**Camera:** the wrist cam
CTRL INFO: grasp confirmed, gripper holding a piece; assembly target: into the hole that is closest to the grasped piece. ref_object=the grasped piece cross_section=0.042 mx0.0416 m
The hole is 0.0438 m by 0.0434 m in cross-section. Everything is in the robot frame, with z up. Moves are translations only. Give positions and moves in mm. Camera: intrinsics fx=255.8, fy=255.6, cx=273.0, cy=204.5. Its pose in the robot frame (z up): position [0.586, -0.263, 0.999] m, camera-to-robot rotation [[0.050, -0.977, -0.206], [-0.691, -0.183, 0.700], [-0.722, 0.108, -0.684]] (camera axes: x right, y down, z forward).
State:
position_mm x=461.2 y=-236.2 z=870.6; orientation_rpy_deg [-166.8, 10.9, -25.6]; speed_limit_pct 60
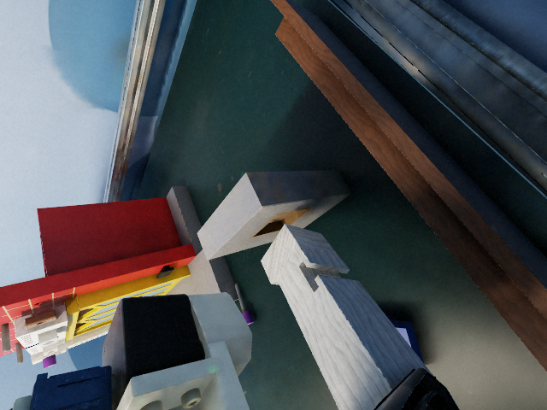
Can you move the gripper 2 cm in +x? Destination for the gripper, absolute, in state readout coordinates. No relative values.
x=481.2 y=-236.2 z=870.6
